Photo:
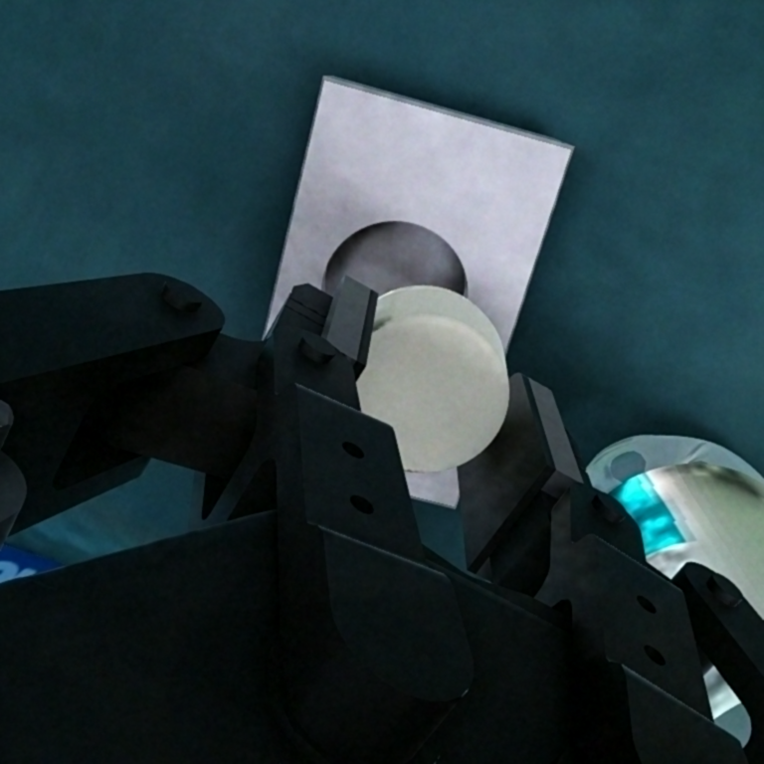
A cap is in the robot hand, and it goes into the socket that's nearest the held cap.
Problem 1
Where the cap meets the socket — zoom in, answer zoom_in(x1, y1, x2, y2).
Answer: zoom_in(290, 100, 680, 490)
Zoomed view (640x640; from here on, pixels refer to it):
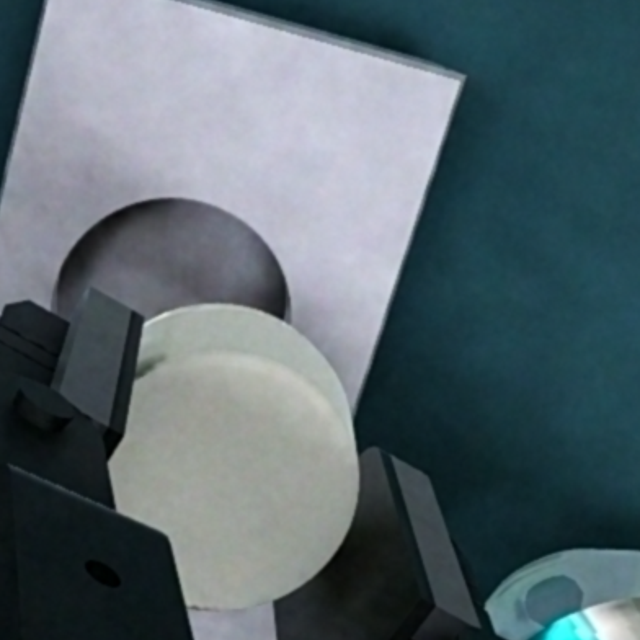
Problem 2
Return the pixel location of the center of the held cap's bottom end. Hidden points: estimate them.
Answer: x=214, y=426
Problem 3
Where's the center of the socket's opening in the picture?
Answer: x=170, y=318
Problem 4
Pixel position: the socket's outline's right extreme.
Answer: x=291, y=319
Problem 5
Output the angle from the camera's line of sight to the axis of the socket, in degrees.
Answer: 13 deg
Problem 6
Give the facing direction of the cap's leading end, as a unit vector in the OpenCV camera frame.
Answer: [0.03, -0.38, 0.93]
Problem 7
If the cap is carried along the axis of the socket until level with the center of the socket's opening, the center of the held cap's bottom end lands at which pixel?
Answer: x=209, y=353
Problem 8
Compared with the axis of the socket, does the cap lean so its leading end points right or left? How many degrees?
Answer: 0 deg
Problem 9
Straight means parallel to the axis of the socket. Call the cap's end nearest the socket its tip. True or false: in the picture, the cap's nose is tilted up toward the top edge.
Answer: True
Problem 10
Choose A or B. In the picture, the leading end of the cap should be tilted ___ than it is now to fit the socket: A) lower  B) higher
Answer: A
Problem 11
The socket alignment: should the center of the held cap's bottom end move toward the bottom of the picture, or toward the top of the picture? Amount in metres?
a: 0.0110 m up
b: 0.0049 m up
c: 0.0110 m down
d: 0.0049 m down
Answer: b
